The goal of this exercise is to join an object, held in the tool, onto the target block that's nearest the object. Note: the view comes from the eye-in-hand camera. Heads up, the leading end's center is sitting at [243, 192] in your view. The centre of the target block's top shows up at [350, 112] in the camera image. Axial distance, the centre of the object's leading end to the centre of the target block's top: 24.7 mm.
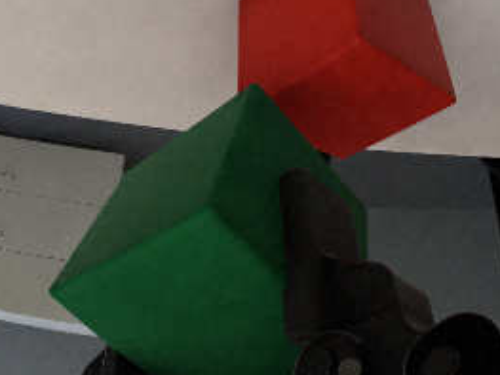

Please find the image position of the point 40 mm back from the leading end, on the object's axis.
[209, 300]
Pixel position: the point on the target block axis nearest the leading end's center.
[358, 188]
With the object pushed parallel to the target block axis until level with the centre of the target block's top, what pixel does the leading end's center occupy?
[244, 115]
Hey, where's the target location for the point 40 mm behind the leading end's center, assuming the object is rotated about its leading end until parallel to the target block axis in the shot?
[240, 336]
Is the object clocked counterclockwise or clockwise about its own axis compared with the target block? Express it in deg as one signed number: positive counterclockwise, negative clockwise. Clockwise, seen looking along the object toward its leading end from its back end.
-7
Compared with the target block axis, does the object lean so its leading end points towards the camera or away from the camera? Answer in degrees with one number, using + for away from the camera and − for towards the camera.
32
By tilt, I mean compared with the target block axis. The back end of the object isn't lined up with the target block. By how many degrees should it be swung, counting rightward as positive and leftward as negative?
+6°
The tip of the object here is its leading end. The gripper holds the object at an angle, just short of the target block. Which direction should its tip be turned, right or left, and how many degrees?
Left, 6 degrees
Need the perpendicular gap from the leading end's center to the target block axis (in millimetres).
31.9 mm
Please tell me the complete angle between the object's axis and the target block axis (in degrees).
32 degrees
